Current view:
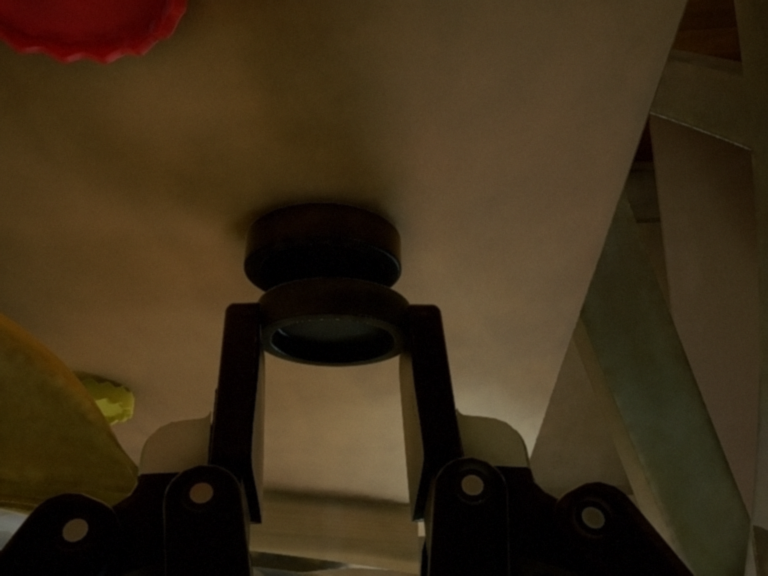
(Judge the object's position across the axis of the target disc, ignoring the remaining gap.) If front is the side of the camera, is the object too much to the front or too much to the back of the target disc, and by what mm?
Too much to the back, 6.3 mm.
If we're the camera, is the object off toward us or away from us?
away from us
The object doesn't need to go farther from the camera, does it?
No, it doesn't.
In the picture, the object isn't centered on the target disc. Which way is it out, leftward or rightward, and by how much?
Rightward, 2.4 mm
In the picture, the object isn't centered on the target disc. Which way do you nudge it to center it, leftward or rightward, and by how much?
Leftward, 2.4 mm
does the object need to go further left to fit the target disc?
yes
